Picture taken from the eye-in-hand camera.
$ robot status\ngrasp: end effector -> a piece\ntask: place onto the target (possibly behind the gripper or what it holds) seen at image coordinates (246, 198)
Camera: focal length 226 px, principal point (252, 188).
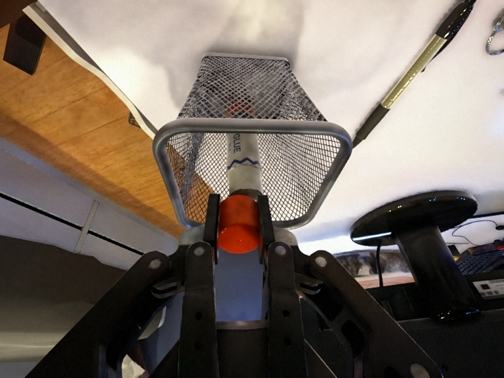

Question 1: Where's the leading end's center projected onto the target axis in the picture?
(246, 210)

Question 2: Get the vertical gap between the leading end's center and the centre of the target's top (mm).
10 mm

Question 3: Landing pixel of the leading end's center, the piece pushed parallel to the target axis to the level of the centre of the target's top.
(238, 198)

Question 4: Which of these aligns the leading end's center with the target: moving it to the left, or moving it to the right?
Right

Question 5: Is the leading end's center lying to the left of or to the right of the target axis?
Left

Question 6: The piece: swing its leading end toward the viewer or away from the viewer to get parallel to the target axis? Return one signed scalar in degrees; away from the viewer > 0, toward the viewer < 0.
-15

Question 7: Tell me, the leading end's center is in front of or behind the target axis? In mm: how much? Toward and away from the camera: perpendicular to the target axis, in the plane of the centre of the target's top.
0 mm

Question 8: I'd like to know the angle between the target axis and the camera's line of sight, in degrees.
56 degrees

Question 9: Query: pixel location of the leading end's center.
(238, 210)
